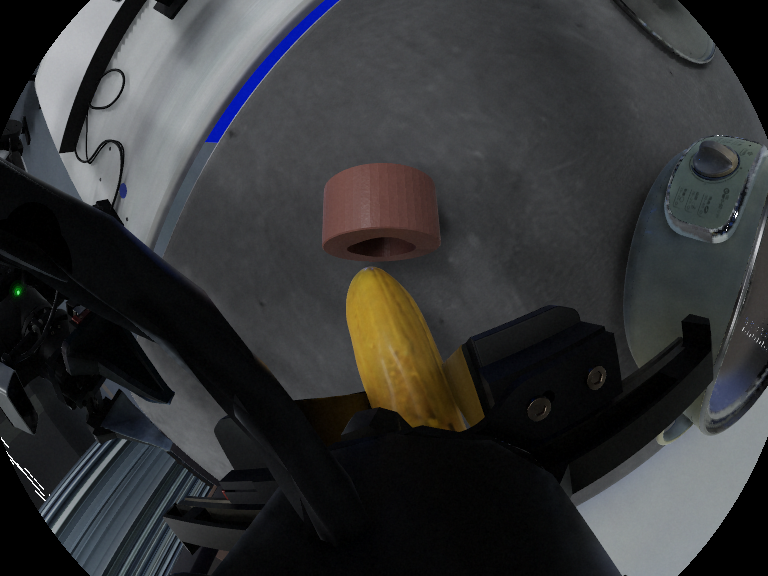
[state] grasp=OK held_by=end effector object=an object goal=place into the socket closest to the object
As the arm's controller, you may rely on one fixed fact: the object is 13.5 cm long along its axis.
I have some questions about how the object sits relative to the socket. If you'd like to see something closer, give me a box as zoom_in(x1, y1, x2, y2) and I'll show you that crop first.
zoom_in(180, 180, 460, 460)
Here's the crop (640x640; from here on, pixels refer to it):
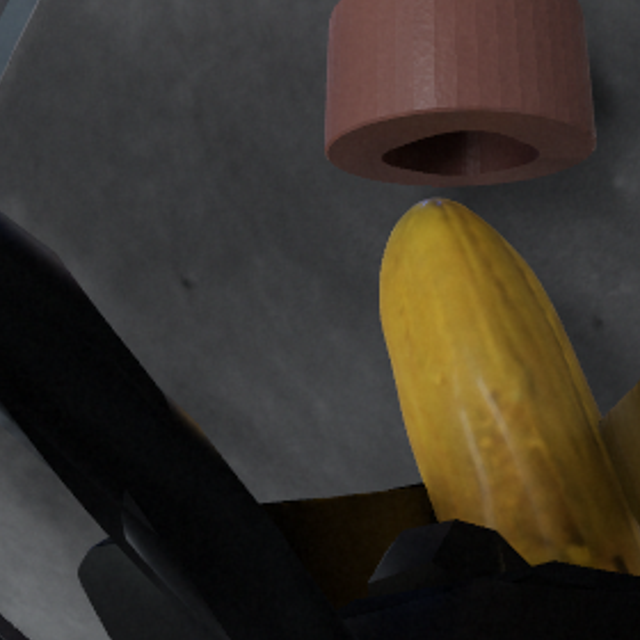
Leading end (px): (420, 203)
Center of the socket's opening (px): (460, 155)
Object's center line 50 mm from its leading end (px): (507, 427)
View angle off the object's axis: 70°
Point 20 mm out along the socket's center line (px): (463, 244)
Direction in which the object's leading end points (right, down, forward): [-0.36, -0.90, 0.25]
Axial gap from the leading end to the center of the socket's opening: 11.5 mm
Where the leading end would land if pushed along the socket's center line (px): (419, 151)
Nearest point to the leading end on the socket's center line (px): (462, 206)

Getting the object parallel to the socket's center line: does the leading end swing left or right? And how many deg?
Right, 19°

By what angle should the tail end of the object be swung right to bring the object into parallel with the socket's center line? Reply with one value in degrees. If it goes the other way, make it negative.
-19

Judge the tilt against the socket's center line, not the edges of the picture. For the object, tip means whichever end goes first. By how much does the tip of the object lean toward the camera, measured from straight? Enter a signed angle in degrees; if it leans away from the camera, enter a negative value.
-8°

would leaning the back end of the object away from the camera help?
yes
